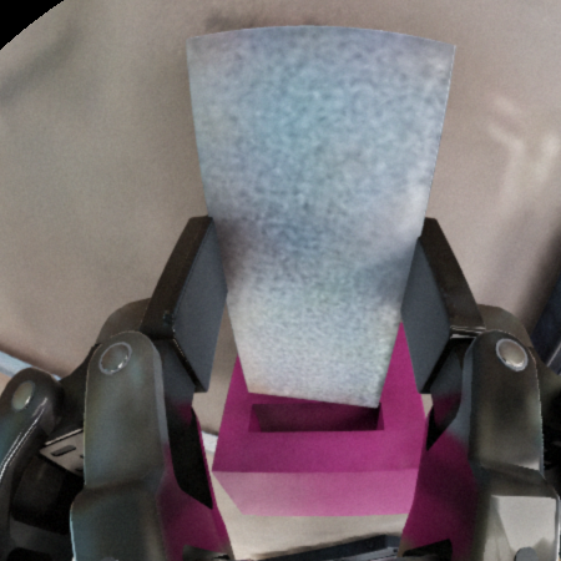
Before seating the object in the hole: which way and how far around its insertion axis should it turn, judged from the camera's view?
counterclockwise 7°

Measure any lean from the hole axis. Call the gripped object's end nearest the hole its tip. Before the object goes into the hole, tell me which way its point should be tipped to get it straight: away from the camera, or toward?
Toward

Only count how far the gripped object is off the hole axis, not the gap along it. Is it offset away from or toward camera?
Away

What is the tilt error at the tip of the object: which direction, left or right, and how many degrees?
Left, 3°

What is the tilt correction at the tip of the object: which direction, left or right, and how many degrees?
Right, 3°

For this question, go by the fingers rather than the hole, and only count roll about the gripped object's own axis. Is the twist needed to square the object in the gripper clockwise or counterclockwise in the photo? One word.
counterclockwise
